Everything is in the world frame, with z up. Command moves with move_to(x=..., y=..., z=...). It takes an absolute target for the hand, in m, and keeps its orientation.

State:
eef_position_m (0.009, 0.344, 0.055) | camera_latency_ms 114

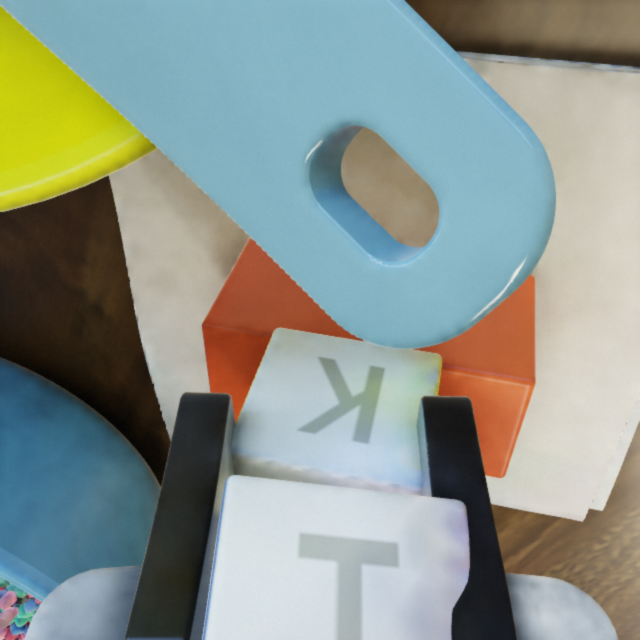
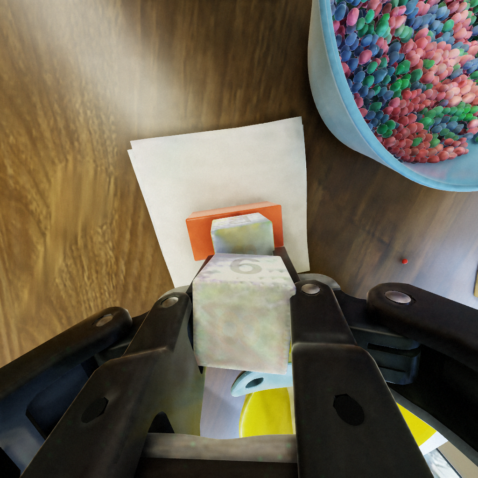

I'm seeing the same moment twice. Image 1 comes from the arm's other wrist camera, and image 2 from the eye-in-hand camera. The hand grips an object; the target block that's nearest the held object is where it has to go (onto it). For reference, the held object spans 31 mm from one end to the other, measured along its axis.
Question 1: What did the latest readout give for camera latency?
114 ms

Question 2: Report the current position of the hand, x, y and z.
(0.009, 0.344, 0.055)

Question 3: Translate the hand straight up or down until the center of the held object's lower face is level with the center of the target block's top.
move_to(x=0.009, y=0.344, z=0.047)
